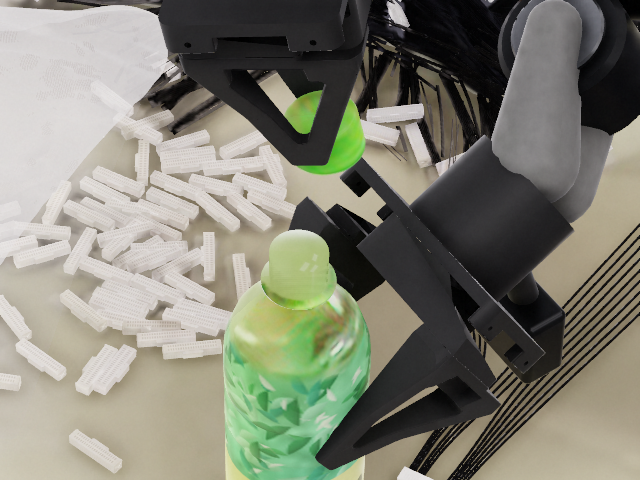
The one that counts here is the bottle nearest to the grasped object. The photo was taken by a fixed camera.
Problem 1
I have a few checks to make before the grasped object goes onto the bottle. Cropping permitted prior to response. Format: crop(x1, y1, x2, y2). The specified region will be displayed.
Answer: crop(210, 110, 460, 360)
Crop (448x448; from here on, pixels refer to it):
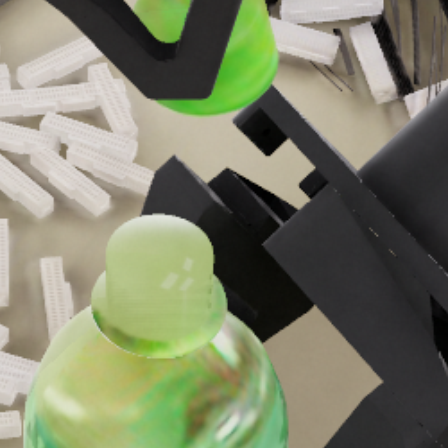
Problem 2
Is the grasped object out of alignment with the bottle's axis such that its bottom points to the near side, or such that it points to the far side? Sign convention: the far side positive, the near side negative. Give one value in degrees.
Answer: -1.6
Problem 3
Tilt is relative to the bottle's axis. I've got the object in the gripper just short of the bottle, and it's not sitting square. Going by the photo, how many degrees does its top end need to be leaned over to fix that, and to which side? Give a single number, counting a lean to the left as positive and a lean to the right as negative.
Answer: -11.5°
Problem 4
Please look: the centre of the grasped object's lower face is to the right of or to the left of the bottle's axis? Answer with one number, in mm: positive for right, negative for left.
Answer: 9
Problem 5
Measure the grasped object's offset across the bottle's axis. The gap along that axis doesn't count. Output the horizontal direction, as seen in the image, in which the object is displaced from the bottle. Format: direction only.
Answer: right
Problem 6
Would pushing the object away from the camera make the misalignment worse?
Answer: Yes
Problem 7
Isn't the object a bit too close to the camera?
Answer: No
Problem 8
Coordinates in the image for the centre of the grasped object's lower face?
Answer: (211, 70)
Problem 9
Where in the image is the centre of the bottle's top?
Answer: (159, 253)
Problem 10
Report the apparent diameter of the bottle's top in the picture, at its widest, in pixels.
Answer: 107 px
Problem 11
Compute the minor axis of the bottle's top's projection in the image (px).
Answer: 80 px
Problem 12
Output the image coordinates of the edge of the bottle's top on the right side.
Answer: (214, 256)
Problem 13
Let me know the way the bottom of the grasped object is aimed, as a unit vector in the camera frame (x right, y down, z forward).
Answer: [0.16, 0.69, 0.70]
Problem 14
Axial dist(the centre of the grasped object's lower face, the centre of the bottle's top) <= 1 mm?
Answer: No
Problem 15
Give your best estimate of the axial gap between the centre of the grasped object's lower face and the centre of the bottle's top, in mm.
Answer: 44 mm
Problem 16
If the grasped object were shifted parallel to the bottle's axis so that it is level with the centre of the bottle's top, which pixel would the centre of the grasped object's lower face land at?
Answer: (204, 208)
